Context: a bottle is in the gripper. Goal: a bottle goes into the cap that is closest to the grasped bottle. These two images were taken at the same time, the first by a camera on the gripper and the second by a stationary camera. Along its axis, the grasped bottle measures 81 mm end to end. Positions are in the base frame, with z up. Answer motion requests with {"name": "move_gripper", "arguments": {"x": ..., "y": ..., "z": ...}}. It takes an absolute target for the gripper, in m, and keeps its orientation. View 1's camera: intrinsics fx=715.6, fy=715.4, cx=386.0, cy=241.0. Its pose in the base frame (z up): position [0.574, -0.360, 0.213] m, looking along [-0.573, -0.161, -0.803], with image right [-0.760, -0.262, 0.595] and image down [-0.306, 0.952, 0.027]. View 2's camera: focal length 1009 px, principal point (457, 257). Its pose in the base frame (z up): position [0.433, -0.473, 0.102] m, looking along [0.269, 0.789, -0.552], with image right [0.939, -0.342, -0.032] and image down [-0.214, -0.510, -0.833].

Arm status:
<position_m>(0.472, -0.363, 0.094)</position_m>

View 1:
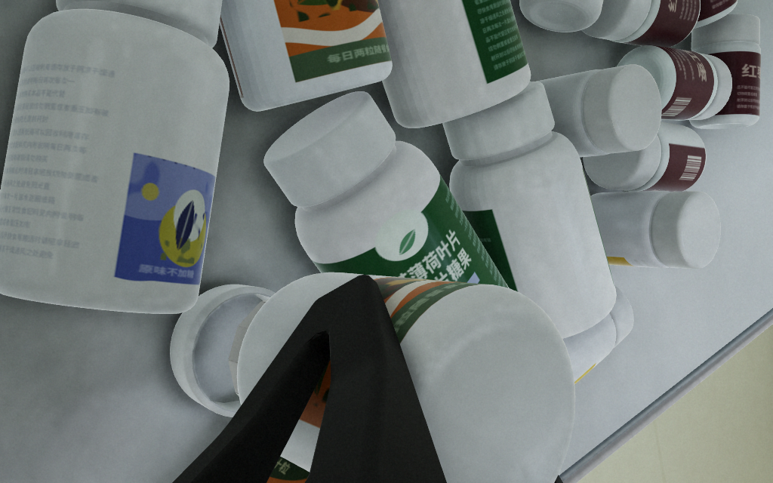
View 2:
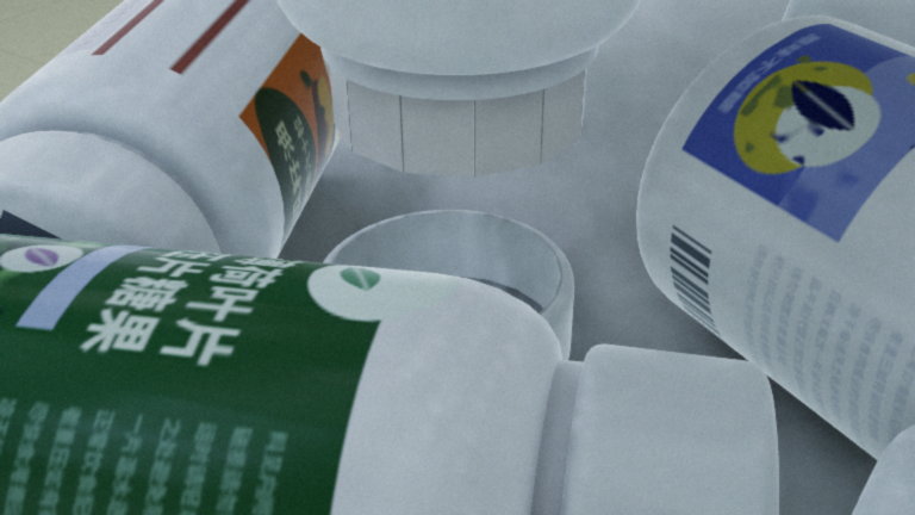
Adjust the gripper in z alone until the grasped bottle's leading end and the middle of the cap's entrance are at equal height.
{"name": "move_gripper", "arguments": {"x": 0.472, "y": -0.363, "z": 0.067}}
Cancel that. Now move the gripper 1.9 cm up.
{"name": "move_gripper", "arguments": {"x": 0.472, "y": -0.363, "z": 0.113}}
